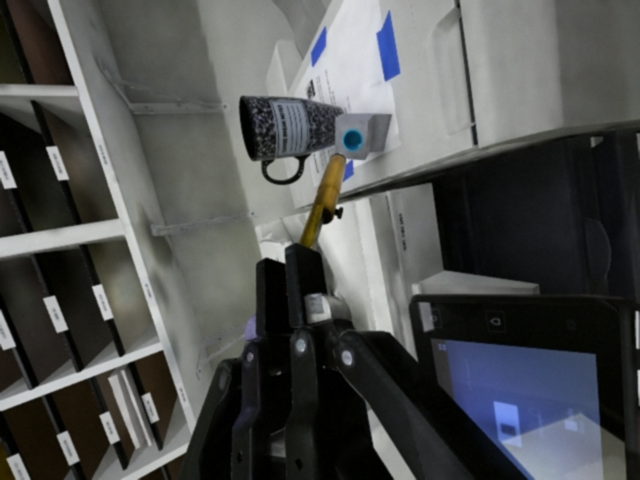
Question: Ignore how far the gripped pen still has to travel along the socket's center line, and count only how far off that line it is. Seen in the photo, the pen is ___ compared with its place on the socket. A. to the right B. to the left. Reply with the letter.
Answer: B
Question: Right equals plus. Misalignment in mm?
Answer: -7.3 mm
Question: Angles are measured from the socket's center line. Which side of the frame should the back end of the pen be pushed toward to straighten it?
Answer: Left
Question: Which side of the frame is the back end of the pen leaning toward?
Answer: Right
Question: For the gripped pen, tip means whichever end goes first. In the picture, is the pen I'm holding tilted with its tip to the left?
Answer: Yes
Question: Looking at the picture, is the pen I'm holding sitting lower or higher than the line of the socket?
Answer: lower
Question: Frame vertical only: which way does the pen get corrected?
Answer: Toward the top
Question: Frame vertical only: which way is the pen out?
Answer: Toward the bottom
